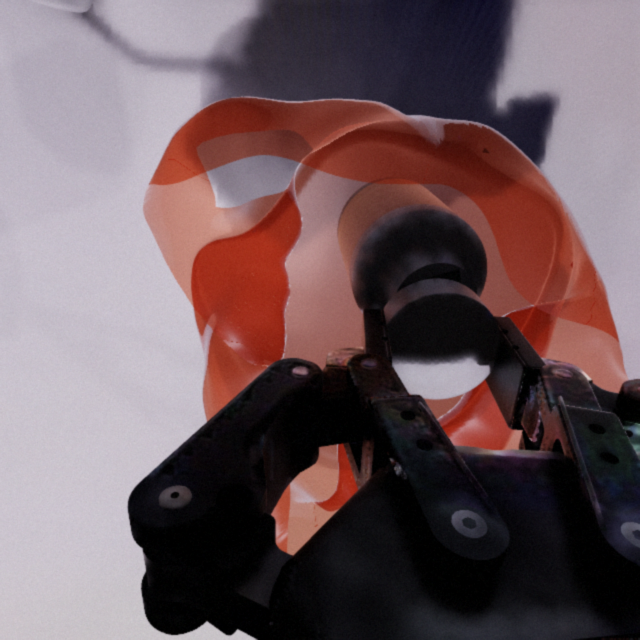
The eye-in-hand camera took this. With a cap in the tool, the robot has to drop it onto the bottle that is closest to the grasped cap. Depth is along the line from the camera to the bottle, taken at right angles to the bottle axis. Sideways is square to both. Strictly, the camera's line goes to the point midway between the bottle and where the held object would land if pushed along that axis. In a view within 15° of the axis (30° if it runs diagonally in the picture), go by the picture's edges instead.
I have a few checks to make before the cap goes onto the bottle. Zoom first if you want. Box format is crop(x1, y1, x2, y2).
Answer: crop(350, 220, 520, 390)
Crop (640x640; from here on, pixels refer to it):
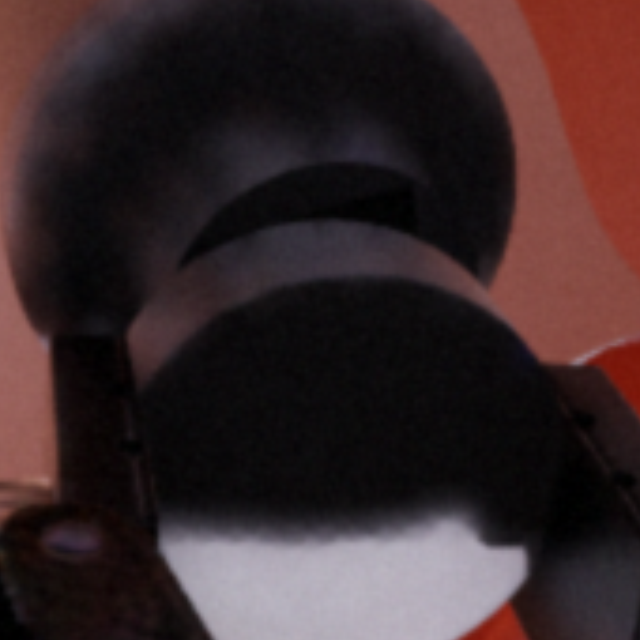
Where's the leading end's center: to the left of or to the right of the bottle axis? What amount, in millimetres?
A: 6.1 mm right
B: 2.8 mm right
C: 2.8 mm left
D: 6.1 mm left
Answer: D
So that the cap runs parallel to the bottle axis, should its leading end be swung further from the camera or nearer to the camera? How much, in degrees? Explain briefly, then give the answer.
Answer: If it were straight, the cap would be seen about 33° from end-on
It's seen about 27° from end-on
Its rear end leans 33 - 27 = 6° nearer to the camera, so its leading end points further from the camera
=> Nearer, 6°
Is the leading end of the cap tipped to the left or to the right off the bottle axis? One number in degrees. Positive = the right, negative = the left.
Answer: 3
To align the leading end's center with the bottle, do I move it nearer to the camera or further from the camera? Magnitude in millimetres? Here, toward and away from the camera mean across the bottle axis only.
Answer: Nearer, 4.1 mm
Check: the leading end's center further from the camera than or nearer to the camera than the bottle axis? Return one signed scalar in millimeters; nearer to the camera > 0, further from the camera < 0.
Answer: -4.1
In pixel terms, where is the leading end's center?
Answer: (310, 417)
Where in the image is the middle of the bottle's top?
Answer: (322, 311)
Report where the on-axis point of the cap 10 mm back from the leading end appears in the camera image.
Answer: (330, 464)
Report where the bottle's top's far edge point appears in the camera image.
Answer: (390, 425)
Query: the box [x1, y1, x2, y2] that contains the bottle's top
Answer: [165, 161, 479, 448]
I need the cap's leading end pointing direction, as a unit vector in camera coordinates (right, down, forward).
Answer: [0.04, -0.39, 0.92]
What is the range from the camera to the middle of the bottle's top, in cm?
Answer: 17.7 cm
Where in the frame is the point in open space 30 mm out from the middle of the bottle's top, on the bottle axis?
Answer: (424, 468)
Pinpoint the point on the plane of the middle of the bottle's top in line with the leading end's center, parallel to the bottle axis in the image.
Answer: (285, 373)
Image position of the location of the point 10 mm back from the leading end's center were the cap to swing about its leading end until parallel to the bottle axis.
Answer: (341, 472)
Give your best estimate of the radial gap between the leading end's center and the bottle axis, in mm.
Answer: 7.4 mm
